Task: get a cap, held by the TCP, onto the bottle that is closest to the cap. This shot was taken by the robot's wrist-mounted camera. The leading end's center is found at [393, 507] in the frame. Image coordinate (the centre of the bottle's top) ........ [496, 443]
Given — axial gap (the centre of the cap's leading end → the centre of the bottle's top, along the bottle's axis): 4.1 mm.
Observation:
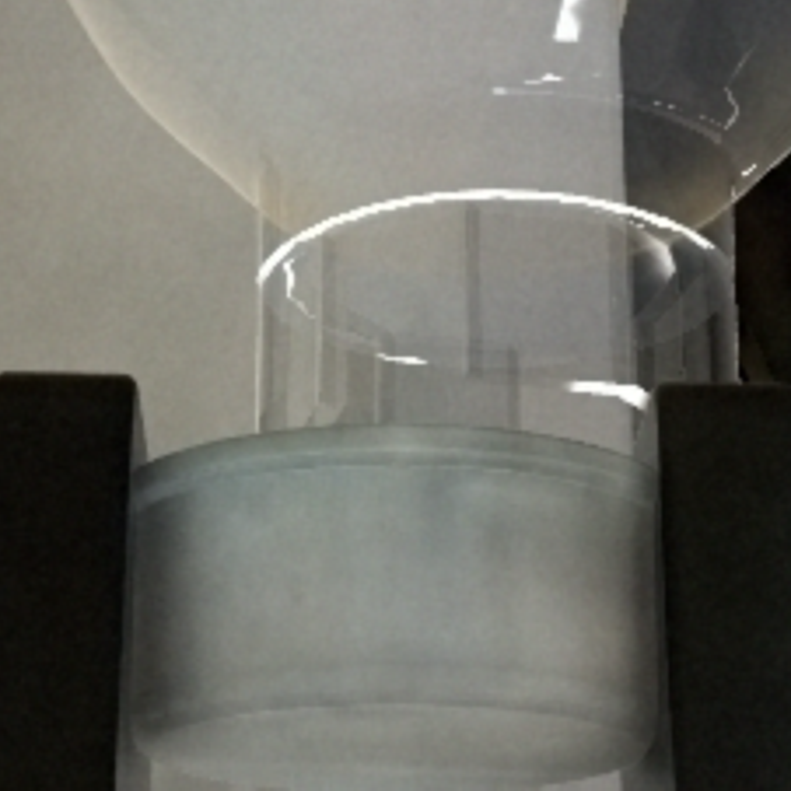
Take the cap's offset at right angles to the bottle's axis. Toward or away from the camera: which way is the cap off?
Toward the camera
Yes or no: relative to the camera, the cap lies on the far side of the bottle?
No
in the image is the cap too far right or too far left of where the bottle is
too far left
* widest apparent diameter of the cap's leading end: 577 px
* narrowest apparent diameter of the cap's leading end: 157 px
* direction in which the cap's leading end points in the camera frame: [0.01, -0.92, 0.40]
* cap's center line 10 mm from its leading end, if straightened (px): [392, 703]
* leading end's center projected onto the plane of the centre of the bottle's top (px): [394, 431]
